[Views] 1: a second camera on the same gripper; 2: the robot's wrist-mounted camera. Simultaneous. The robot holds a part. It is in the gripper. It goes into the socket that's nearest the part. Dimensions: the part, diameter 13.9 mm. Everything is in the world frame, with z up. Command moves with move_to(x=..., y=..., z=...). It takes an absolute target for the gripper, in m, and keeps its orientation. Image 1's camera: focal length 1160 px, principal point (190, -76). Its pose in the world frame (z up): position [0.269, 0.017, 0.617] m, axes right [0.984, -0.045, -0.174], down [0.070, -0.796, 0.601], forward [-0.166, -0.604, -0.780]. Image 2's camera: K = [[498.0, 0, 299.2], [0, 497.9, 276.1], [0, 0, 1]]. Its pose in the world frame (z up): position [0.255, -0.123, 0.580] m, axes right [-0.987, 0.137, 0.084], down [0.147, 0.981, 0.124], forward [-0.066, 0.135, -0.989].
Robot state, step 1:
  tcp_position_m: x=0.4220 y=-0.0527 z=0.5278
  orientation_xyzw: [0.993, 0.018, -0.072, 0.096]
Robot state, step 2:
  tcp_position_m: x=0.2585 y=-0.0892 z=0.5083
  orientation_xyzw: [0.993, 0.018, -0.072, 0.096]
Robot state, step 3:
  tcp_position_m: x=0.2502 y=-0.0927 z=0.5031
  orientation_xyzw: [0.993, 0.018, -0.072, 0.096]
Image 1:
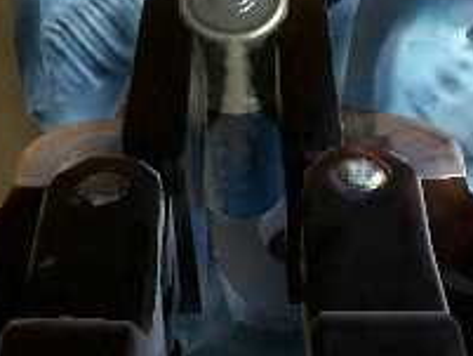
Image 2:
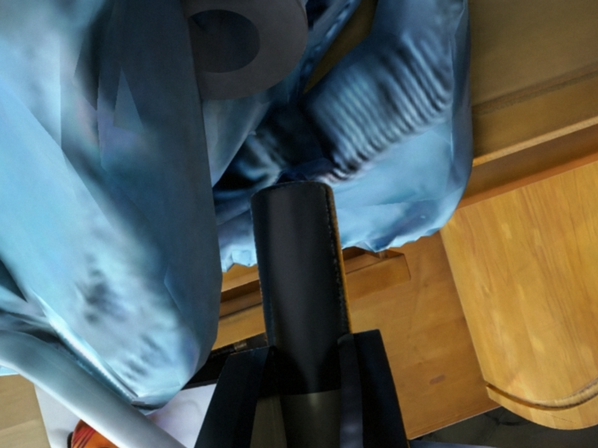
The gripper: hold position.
move_to(x=0.2502, y=-0.0927, z=0.5031)

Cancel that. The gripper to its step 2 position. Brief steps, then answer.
Now at x=0.2502 y=-0.0927 z=0.5031
Move by x=0.0083 y=0.0035 z=0.0052
x: 0.2502 + 0.0083 = 0.2585
y: -0.0927 + 0.0035 = -0.0892
z: 0.5031 + 0.0052 = 0.5083
So: move_to(x=0.2585, y=-0.0892, z=0.5083)
